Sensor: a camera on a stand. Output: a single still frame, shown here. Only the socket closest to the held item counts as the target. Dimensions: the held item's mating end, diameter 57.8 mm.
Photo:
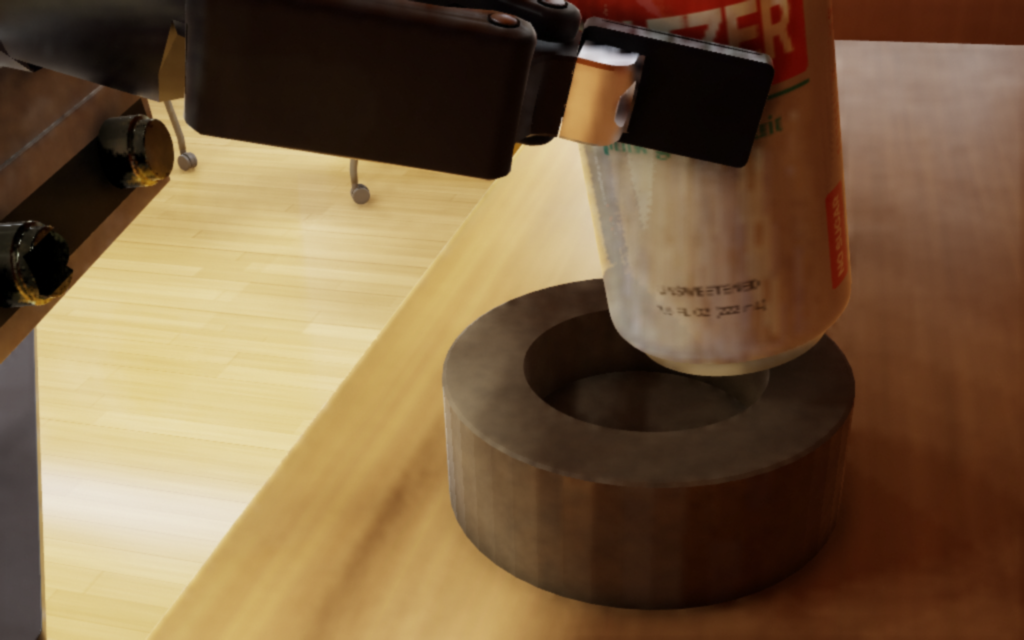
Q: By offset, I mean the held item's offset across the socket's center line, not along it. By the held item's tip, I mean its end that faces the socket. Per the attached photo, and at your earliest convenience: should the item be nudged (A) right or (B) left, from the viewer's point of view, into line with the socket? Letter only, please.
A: B

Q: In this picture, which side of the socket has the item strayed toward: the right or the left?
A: It has strayed toward the right.

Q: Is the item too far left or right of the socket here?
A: right

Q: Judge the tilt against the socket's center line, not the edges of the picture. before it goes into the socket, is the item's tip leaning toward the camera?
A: no

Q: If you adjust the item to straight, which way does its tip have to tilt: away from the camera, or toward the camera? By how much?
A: Toward the camera, 2 degrees

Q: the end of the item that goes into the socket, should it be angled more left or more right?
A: left

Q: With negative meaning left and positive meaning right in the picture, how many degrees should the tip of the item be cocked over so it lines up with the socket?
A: -10°

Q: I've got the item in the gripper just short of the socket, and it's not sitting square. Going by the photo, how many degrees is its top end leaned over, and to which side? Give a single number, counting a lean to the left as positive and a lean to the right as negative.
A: 10°

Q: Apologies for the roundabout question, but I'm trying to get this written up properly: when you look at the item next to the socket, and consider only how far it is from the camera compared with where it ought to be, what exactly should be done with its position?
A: Move it closer to the camera
